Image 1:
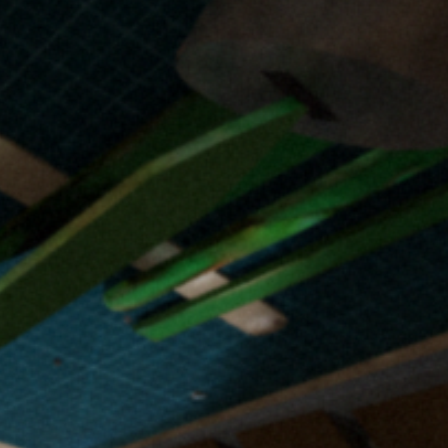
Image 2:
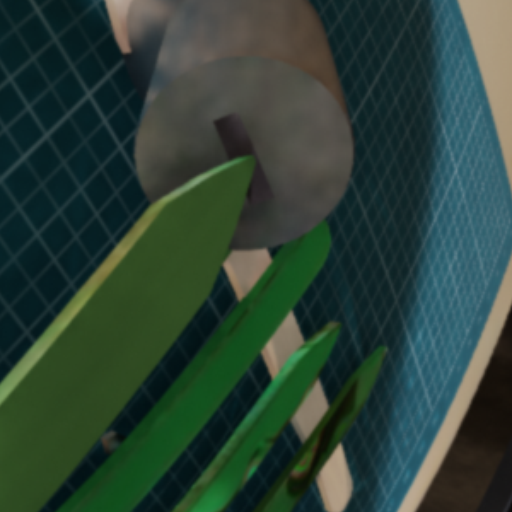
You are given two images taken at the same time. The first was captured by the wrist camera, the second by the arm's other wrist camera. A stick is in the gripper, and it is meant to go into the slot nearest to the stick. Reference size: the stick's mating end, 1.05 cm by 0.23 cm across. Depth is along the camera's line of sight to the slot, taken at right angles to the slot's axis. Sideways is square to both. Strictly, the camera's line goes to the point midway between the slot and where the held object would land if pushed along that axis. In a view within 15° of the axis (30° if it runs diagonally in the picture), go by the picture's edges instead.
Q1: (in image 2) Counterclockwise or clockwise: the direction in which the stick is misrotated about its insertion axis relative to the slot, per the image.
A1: counterclockwise

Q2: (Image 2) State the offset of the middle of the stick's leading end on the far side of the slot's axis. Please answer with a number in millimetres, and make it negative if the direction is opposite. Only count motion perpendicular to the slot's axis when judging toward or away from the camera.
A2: -1

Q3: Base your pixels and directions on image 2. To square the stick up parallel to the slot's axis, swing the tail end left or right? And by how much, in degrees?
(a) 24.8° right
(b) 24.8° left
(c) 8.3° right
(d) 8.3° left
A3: a

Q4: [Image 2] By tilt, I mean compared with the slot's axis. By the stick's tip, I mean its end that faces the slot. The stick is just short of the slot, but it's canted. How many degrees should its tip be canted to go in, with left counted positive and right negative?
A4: +24.8°

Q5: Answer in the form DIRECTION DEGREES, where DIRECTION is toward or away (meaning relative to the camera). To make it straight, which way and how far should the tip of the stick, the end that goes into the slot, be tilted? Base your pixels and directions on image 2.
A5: away 10.7

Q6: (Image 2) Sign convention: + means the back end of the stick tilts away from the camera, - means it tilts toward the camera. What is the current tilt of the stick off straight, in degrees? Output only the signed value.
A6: +10.7

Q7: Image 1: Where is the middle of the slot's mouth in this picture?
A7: (300, 96)

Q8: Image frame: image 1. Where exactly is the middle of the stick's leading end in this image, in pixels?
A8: (300, 102)

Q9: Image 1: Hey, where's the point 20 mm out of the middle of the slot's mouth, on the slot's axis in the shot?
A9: (193, 256)

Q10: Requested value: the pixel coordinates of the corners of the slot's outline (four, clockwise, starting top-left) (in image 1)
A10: (256, 70), (289, 71), (343, 122), (310, 118)

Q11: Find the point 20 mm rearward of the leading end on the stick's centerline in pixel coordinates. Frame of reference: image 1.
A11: (130, 219)

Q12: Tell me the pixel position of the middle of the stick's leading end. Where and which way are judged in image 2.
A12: (247, 159)

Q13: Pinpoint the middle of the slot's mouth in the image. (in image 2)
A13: (244, 160)

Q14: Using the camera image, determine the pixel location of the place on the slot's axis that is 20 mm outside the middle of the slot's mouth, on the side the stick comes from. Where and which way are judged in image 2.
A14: (238, 277)

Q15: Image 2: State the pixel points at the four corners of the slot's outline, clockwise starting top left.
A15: (211, 120), (237, 111), (274, 197), (249, 206)

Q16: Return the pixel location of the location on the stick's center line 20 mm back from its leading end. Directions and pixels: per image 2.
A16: (147, 288)

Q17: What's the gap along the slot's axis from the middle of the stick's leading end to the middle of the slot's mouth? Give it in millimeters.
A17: 1 mm

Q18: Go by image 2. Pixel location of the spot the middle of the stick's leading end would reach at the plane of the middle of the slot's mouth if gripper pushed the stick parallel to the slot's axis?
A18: (247, 155)

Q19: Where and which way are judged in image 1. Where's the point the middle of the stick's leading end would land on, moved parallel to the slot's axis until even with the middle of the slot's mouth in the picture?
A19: (304, 95)

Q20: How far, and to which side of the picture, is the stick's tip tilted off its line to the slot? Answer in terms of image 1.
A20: 22.4° to the right

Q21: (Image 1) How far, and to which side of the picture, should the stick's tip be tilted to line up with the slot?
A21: 22.4° to the left

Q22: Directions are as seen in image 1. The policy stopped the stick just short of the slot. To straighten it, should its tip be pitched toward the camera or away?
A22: Its tip should be pitched away from the camera.
